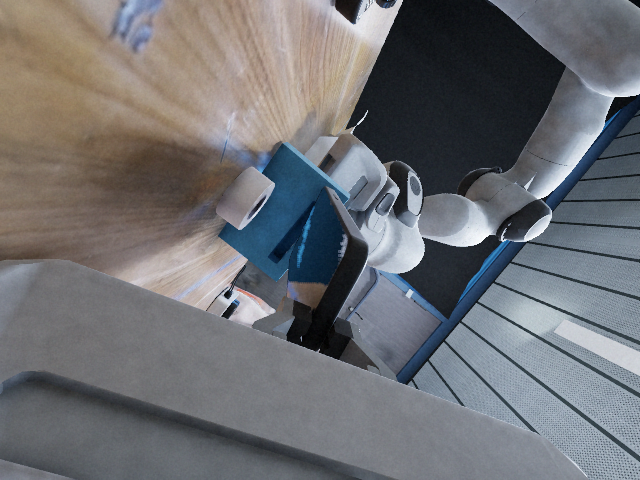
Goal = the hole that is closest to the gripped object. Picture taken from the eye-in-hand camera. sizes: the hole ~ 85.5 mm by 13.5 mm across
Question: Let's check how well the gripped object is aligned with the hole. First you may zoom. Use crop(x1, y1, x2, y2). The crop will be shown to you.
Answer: crop(110, 60, 400, 350)
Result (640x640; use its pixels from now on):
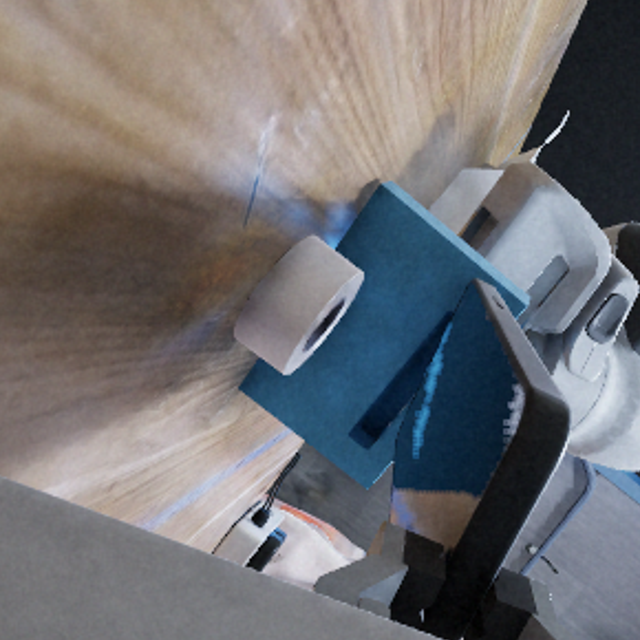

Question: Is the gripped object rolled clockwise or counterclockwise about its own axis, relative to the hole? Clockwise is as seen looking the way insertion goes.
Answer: Counterclockwise

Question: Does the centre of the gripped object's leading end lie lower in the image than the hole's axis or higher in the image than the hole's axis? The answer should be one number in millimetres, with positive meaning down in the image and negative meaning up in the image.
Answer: -16

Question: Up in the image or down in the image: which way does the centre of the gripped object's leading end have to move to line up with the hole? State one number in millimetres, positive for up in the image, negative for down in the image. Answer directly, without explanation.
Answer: -16

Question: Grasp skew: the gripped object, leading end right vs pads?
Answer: No

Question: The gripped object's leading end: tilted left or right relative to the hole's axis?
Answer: Left

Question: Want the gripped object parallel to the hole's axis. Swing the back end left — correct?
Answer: Yes

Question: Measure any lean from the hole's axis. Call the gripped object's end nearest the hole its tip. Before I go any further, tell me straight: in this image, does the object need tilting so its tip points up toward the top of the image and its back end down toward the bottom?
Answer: Yes

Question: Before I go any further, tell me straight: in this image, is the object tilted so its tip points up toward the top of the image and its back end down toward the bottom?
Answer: No
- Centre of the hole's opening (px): (406, 384)
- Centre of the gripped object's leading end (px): (443, 362)
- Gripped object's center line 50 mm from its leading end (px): (447, 398)

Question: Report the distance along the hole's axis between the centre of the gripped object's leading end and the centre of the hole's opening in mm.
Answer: Can't tell exactly at this size: roughly 0 to 23 mm. A closer look would settle it.
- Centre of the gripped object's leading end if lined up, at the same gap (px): (399, 394)
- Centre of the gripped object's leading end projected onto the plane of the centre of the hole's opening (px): (448, 354)
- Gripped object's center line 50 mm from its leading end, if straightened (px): (418, 402)
